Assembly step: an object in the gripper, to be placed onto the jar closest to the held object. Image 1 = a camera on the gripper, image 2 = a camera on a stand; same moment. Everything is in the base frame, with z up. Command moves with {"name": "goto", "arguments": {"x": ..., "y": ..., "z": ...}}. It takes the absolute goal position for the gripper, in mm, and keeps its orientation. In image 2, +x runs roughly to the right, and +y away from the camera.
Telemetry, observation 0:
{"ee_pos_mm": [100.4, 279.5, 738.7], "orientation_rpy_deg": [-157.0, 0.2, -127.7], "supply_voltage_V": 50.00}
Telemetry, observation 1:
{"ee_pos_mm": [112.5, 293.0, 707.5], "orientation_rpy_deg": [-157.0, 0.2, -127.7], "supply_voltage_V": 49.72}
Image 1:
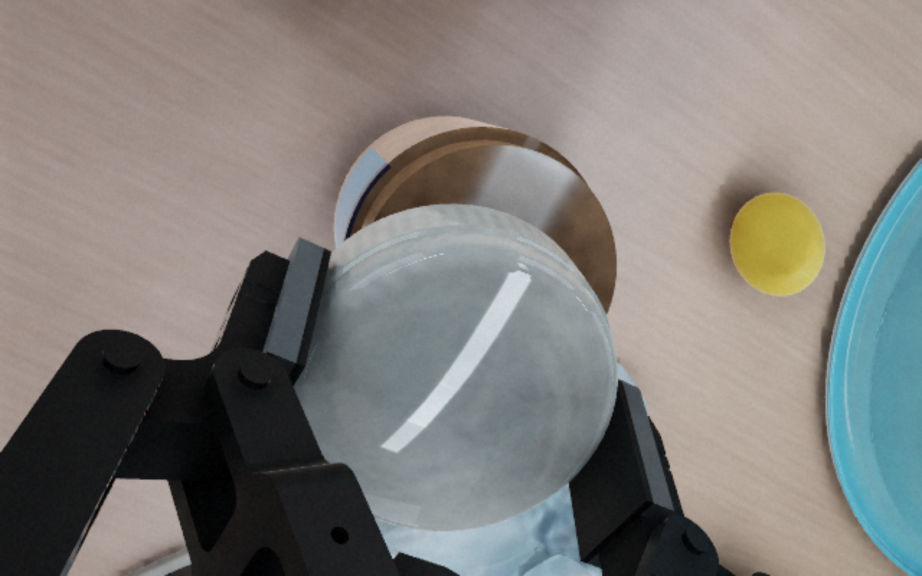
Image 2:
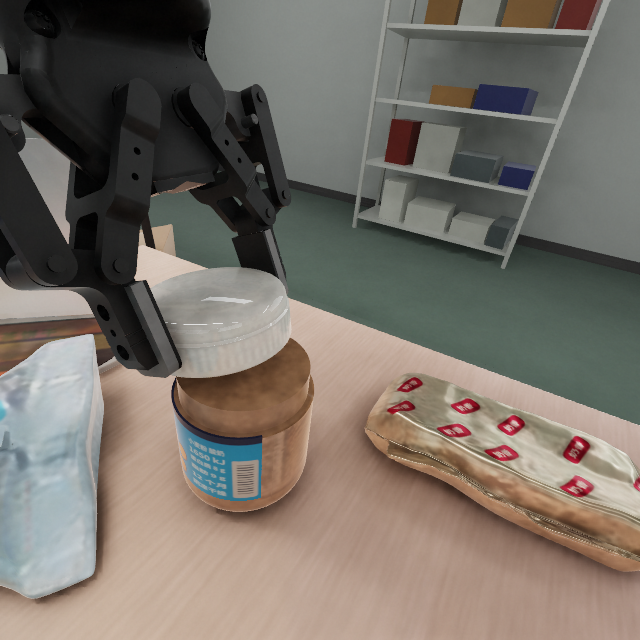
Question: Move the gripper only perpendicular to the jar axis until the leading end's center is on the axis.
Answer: {"name": "goto", "arguments": {"x": 124.8, "y": 278.4, "z": 707.5}}
